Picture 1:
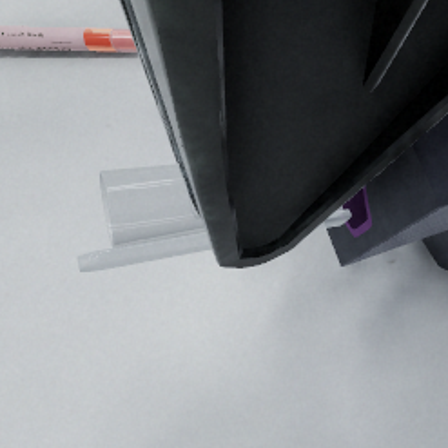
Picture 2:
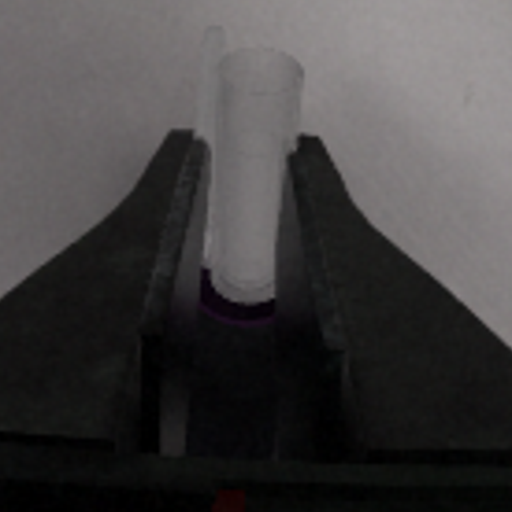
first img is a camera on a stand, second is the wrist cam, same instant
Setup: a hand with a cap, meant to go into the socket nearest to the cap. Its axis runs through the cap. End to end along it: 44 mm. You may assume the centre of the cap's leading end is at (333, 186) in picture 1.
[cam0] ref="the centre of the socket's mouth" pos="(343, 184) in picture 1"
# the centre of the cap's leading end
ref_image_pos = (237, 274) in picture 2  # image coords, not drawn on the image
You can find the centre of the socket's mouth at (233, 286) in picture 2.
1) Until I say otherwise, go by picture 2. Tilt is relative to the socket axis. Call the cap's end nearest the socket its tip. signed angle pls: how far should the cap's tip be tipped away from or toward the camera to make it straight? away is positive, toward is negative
-4°
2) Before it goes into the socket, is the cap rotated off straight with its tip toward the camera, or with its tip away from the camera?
It's rotated with its tip away from the camera.
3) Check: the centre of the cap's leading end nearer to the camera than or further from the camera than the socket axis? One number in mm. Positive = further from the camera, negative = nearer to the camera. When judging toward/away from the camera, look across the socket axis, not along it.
1
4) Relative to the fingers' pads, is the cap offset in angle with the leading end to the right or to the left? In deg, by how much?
0°
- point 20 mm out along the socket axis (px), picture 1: (249, 205)
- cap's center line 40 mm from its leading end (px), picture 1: (104, 221)
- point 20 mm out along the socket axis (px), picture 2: (237, 183)
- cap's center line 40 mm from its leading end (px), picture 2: (250, 64)
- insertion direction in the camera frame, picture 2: [-0.09, 0.87, 0.49]
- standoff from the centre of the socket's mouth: 2 mm
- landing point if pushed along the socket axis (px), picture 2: (236, 283)
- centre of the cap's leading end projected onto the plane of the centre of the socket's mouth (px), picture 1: (342, 185)
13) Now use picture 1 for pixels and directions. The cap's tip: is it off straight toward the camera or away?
Away, by 3°.
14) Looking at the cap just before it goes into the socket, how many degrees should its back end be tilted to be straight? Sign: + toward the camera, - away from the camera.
-3°
